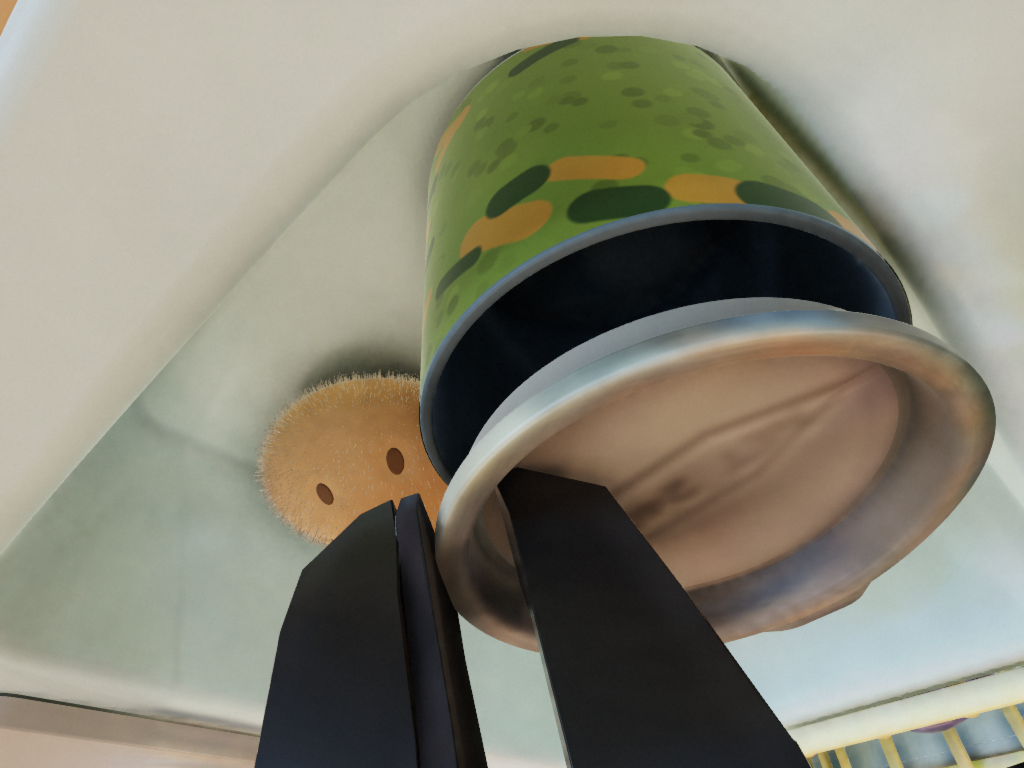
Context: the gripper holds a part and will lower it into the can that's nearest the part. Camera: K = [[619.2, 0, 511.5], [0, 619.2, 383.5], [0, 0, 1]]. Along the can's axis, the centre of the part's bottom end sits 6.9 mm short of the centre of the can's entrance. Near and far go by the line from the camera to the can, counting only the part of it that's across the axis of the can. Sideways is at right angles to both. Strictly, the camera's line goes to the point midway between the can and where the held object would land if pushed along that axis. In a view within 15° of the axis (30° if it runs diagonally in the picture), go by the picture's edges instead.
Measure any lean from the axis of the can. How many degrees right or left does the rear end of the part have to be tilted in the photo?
4.2° left.
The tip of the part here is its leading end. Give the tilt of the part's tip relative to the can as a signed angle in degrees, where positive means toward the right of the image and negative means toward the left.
-4.2°
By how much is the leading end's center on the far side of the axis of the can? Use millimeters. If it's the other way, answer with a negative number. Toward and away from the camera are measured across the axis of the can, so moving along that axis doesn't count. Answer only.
4.7
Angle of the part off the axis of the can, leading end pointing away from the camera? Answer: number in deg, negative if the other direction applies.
0.6
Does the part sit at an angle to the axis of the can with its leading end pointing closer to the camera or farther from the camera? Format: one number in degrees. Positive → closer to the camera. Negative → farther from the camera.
-0.6
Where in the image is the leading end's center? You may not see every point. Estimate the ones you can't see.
(682, 480)
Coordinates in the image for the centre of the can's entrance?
(659, 420)
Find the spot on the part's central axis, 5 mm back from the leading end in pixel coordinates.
(696, 512)
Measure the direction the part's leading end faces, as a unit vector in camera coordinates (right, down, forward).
[-0.14, -0.69, 0.71]
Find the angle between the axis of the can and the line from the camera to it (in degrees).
52.0
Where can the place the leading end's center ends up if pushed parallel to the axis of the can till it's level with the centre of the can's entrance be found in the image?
(669, 439)
